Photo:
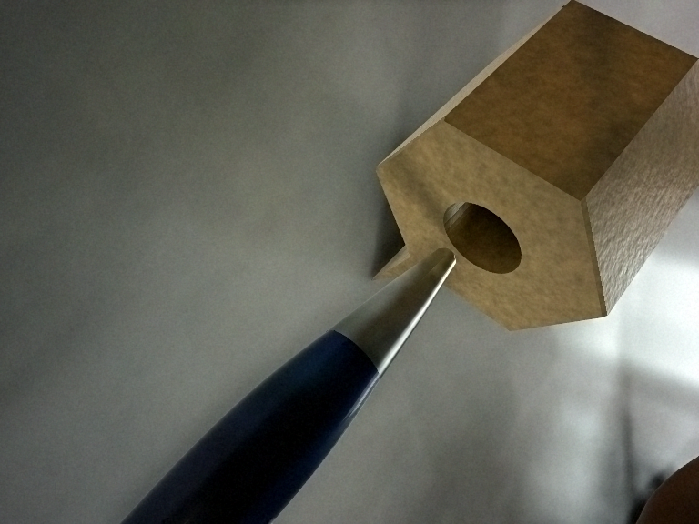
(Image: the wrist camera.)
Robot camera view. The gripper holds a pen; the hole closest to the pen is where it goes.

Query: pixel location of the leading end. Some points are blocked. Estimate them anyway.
(449, 254)
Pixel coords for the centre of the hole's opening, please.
(480, 238)
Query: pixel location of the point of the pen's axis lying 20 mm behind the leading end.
(344, 362)
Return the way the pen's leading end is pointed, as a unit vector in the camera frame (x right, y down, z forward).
[0.67, -0.62, 0.41]
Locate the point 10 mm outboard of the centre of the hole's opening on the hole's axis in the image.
(433, 291)
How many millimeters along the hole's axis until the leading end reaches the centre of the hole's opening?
2.3 mm
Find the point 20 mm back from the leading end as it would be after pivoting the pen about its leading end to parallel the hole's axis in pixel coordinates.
(348, 364)
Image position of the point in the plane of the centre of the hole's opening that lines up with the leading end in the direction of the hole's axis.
(459, 243)
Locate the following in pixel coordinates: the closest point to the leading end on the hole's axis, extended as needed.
(470, 250)
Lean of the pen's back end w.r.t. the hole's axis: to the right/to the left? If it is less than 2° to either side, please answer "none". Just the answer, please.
none
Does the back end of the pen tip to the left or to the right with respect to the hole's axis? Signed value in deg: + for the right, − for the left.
-1
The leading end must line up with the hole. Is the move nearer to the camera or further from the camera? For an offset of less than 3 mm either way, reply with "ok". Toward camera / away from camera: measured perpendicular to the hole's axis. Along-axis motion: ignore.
nearer
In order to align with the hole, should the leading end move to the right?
yes
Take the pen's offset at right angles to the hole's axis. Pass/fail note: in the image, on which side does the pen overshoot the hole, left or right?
Left
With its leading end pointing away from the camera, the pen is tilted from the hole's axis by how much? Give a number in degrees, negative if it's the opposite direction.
-1
